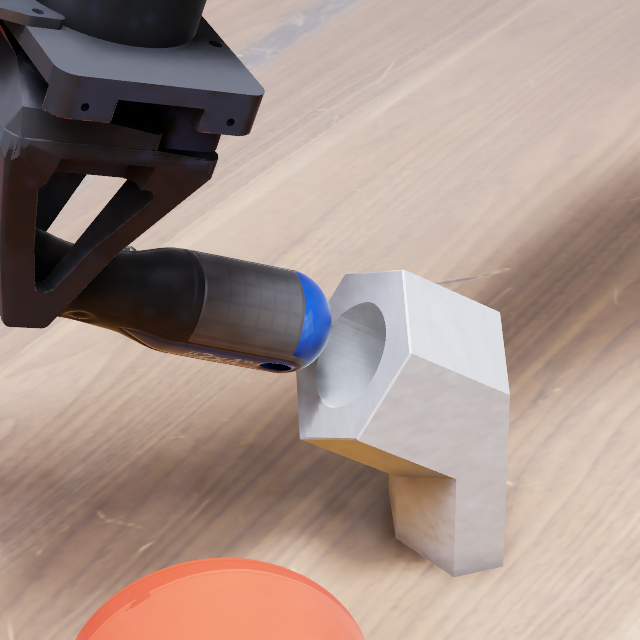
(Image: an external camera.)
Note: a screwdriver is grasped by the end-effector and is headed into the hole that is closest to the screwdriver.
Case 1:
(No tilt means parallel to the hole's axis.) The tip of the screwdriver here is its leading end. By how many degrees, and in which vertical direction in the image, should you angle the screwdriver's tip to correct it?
10° down
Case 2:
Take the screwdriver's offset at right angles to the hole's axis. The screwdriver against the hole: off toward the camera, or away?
away
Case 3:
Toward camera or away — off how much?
4 mm away from the camera.
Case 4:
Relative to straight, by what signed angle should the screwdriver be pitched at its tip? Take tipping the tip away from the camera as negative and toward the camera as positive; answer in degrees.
-2°
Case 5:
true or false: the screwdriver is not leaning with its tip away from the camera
true
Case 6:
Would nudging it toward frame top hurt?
Yes
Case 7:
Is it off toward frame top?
Yes
